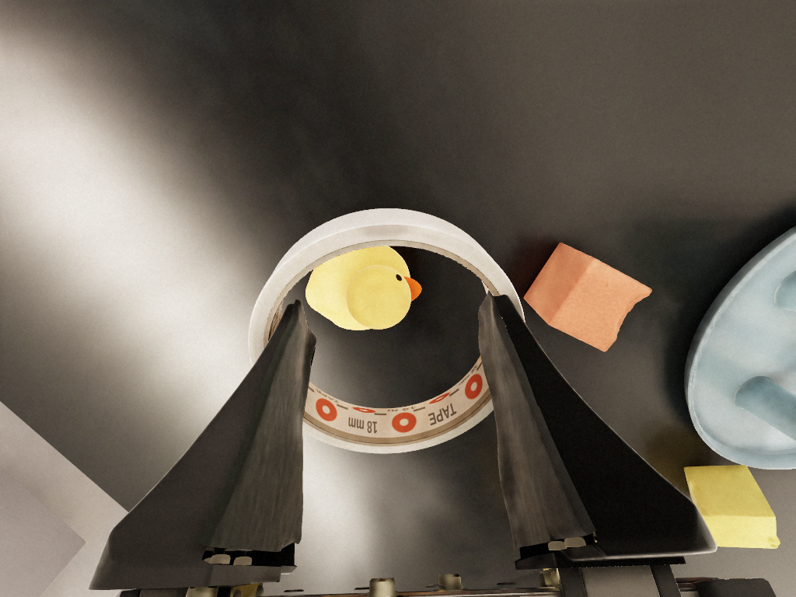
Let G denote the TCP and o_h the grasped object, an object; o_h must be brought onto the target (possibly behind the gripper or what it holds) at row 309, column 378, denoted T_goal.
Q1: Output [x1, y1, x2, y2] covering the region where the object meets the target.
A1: [230, 130, 570, 470]
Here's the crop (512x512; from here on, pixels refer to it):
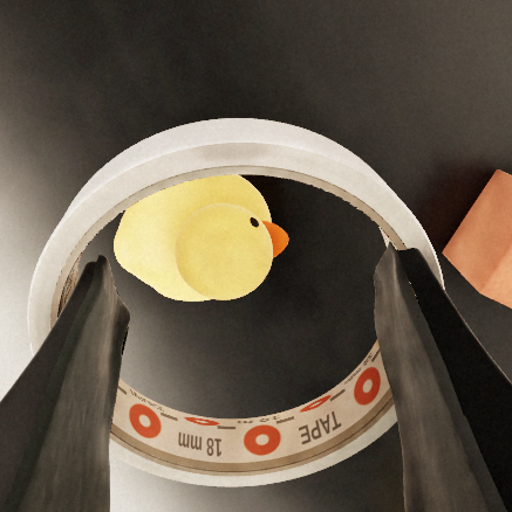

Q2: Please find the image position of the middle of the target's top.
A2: (223, 269)

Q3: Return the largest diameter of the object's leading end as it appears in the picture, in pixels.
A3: 368

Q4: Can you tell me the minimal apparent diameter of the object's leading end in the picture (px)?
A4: 315

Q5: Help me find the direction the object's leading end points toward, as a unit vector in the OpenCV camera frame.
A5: [-0.08, -0.45, 0.89]

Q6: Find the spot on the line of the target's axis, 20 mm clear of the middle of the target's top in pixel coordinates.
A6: (223, 303)

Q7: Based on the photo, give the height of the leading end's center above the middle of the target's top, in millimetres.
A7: 14.2

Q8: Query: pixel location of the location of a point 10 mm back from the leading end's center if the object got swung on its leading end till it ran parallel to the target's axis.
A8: (240, 320)

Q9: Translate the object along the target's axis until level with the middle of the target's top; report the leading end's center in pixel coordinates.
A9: (237, 277)

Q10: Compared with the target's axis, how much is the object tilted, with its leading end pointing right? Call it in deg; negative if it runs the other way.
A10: -1

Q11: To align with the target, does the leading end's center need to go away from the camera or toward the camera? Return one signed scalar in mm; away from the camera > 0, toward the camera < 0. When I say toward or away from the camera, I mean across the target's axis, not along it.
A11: -2.4

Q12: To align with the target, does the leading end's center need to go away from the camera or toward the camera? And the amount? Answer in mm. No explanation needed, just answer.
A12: 2.4 mm toward

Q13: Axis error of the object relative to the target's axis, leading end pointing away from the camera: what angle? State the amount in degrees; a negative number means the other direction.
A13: -6

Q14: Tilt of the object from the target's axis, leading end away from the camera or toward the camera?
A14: Toward

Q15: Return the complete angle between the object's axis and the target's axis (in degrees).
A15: 6
